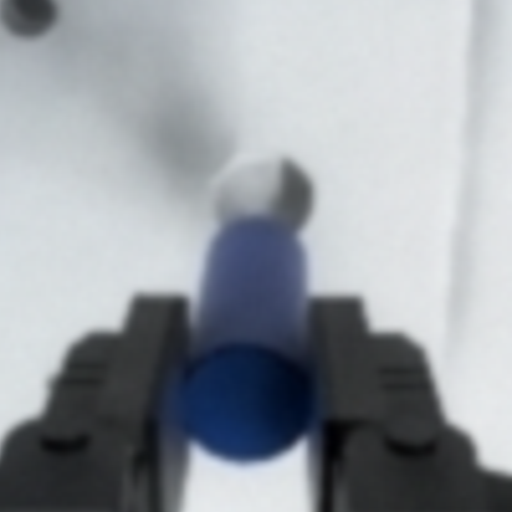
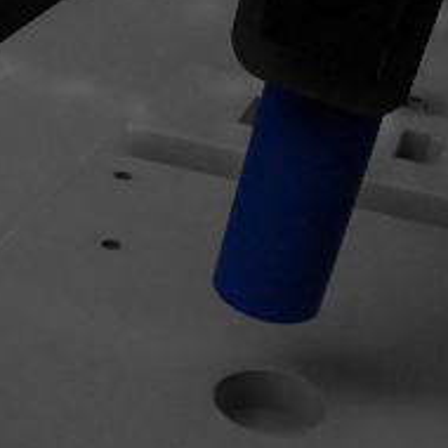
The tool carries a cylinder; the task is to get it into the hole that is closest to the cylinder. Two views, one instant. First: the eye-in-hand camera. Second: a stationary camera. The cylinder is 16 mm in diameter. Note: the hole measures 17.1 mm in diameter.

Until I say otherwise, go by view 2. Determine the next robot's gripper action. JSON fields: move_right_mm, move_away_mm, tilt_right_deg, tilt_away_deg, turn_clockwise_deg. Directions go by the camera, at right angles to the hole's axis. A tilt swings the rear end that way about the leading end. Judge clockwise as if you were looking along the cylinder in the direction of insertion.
{"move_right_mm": 3.2, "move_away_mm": -0.8, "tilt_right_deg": -7, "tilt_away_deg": 1, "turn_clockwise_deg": 0}
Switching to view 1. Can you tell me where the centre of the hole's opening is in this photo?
[261, 199]
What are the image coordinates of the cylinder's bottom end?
[256, 264]
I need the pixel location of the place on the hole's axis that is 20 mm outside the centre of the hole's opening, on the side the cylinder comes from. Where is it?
[258, 253]
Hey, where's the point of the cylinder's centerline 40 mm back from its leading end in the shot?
[247, 374]
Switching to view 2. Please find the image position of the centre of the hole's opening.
[271, 400]
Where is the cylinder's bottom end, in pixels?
[265, 295]
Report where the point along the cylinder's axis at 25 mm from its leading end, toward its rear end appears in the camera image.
[313, 135]
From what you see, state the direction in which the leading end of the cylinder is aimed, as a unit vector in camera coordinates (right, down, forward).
[-0.28, 0.78, 0.56]
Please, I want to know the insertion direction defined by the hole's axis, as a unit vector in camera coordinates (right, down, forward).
[-0.16, 0.81, 0.56]
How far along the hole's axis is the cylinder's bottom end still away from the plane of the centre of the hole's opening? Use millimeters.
17.1 mm
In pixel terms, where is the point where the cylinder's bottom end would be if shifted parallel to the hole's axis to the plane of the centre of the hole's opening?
[250, 393]
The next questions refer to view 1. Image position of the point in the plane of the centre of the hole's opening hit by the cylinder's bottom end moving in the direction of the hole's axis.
[259, 217]
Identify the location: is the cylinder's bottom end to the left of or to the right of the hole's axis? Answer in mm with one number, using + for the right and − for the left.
-0.2
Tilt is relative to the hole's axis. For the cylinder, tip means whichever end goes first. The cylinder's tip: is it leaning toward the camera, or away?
away
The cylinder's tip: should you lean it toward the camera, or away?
toward
